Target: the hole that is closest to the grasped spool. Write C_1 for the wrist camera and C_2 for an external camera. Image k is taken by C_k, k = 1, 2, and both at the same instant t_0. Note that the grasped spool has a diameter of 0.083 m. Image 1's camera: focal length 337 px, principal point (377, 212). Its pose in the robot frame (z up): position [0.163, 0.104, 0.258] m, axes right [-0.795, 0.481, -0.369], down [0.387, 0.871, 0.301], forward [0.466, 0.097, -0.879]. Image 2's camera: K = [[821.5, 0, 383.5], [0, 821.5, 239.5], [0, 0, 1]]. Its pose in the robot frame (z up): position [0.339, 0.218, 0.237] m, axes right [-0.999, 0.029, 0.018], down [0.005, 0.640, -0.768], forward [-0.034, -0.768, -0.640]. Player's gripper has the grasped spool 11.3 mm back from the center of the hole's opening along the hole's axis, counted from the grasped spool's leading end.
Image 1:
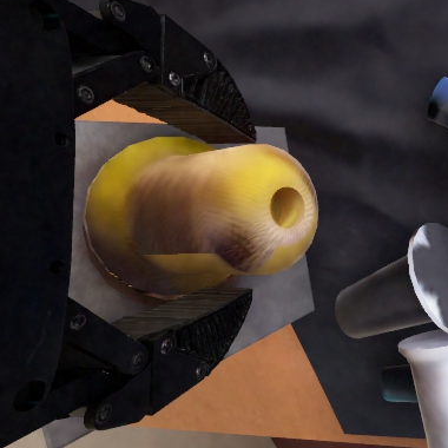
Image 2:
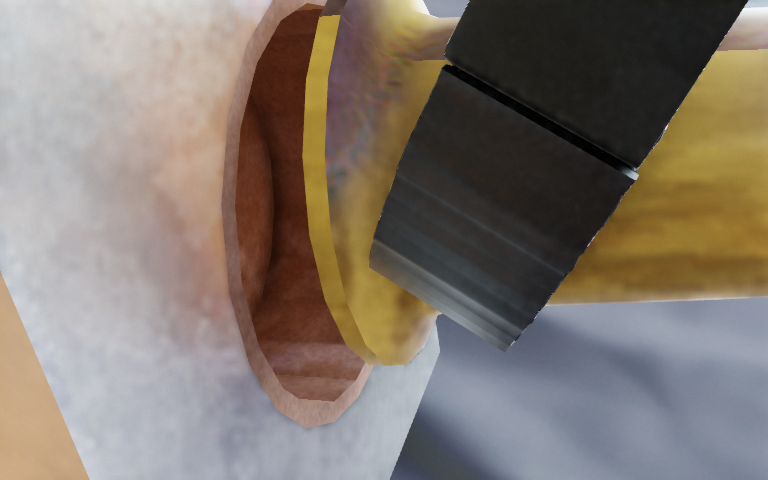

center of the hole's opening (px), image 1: (188, 224)
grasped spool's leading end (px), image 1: (184, 215)
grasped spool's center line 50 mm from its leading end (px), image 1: (232, 211)
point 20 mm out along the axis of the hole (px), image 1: (205, 223)
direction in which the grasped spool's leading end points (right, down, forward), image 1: [-0.79, 0.04, 0.61]
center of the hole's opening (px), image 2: (333, 206)
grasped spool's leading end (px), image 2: (386, 168)
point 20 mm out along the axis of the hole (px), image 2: (422, 206)
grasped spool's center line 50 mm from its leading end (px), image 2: (630, 159)
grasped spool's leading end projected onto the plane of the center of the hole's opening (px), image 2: (337, 169)
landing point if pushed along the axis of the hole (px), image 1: (174, 216)
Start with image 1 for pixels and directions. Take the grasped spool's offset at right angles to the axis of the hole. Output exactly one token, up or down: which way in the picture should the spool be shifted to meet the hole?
down
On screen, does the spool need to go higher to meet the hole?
No
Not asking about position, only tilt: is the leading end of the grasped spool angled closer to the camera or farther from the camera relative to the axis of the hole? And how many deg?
farther, 1°
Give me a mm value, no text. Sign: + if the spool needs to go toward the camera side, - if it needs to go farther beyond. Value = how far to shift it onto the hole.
-6.8
